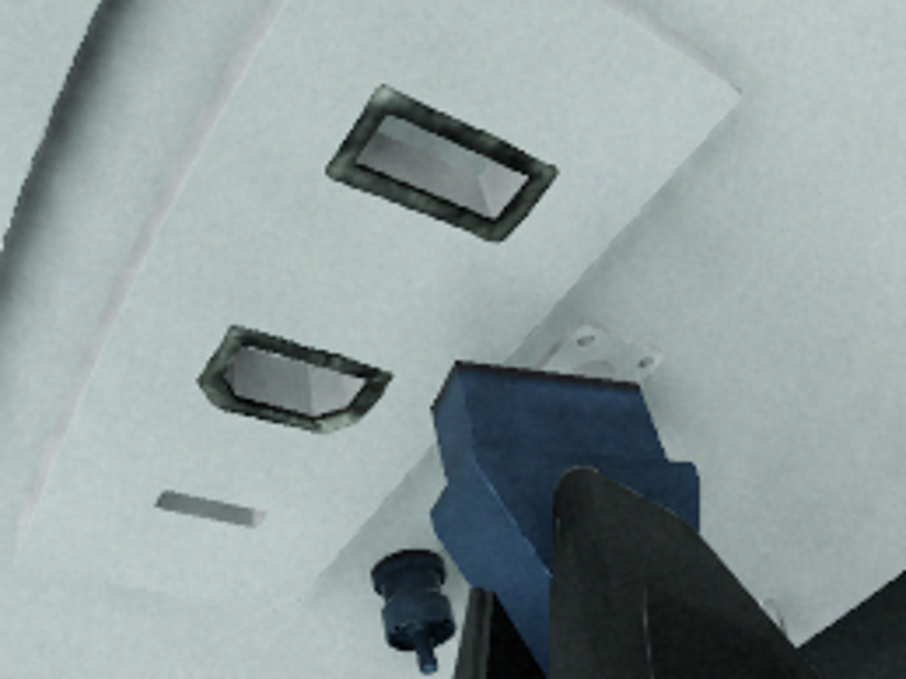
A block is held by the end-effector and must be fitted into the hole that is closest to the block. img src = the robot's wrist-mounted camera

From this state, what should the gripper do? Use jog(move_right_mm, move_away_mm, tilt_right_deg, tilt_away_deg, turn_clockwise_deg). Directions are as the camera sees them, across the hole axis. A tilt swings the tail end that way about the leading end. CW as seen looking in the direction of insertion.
jog(-2.2, -3.4, 1, -2, 12)
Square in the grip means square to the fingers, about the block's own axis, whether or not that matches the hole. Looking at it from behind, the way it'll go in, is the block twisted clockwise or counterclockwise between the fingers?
counterclockwise
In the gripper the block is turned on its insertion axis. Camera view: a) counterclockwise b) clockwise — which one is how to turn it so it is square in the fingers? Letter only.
b
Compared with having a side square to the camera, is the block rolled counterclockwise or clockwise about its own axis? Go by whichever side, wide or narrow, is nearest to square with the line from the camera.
clockwise
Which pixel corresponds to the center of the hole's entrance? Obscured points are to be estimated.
[445, 172]
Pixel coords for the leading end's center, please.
[537, 395]
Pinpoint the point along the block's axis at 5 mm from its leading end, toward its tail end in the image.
[550, 439]
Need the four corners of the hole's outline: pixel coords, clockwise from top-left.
[387, 112], [534, 179], [496, 226], [351, 166]
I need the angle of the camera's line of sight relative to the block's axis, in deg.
53 degrees
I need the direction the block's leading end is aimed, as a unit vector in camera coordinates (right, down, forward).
[-0.26, -0.76, 0.60]
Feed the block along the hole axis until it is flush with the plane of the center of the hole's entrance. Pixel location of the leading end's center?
[471, 189]
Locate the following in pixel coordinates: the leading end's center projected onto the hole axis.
[505, 379]
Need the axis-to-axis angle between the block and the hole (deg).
2 degrees
